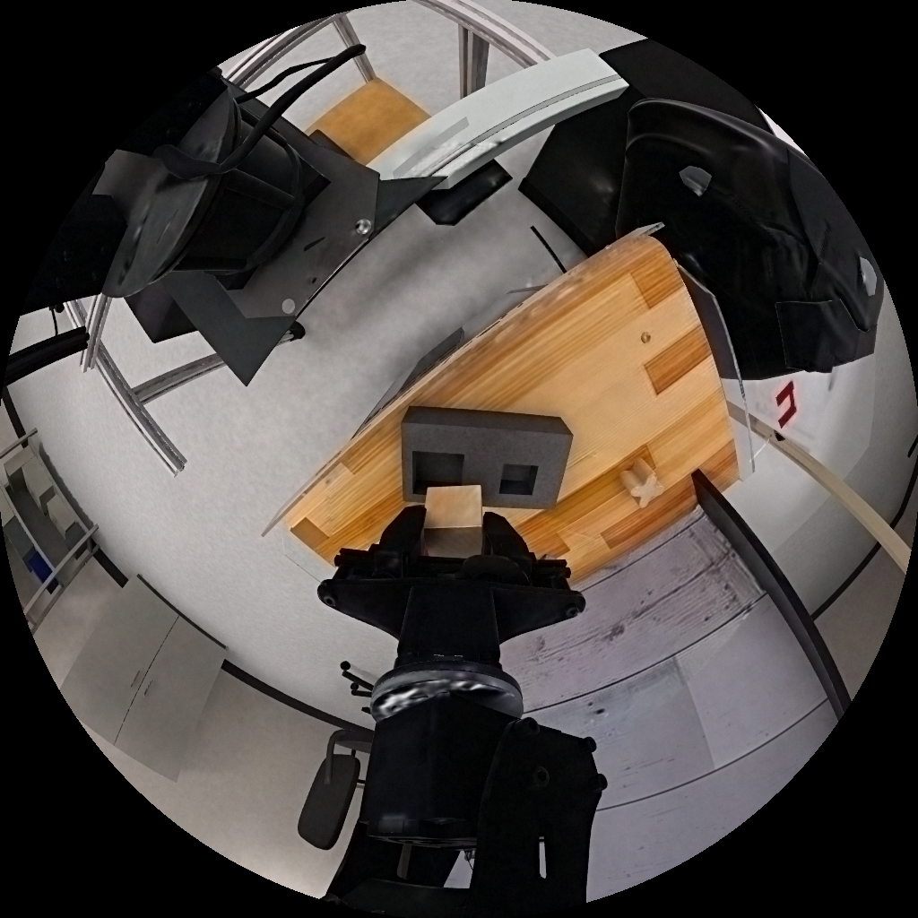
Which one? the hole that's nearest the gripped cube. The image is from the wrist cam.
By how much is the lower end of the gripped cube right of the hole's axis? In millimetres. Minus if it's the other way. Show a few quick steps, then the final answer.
Leading end at (456, 504), hole at (437, 475)
Gap along the axis ≈ 26.3 mm
Pushed straight in, it lands at (457, 479)
Its miss has a component of 20.2 px right
Scale that way ≈ 1.55 px/mm
Offset = 20.2 / 1.55 = 13.0 mm
=> 13.0

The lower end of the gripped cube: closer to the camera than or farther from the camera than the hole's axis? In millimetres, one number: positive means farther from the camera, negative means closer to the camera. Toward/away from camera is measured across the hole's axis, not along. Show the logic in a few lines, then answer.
Leading end at (456, 504), hole at (437, 475)
Gap along the axis ≈ 26.3 mm
Pushed straight in, it lands at (457, 479)
Its miss has a component of 3.0 px farther from the camera
Scale that way ≈ 1.32 px/mm
Offset = 3.0 / 1.32 = 2.3 mm
=> 2.3

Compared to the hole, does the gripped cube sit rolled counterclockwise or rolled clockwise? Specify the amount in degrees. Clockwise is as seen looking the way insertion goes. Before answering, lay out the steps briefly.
Across its leading end, its midline runs from (431, 505) to (482, 503)
Matched to the hole, that would run from (431, 502) to (481, 505)
So it's rolled about 9° counterclockwise
=> counterclockwise, 9 degrees

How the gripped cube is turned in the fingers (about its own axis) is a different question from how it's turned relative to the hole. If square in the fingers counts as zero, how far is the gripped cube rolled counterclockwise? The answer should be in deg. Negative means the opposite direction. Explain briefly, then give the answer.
Across its leading end, its midline runs from (431, 505) to (482, 503)
Square in the fingers, that would run from (431, 502) to (481, 505)
So it's rolled about 8° counterclockwise
=> 8

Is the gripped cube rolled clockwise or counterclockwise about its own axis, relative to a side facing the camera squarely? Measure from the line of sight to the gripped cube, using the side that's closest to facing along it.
counterclockwise

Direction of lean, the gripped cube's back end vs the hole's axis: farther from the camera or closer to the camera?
farther

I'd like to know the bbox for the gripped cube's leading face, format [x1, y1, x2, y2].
[427, 484, 483, 521]

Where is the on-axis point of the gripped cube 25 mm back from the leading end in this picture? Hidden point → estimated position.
(454, 538)

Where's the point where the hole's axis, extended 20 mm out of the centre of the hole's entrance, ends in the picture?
(435, 492)

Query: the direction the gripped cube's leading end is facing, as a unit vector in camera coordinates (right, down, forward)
[0.03, -0.62, 0.79]
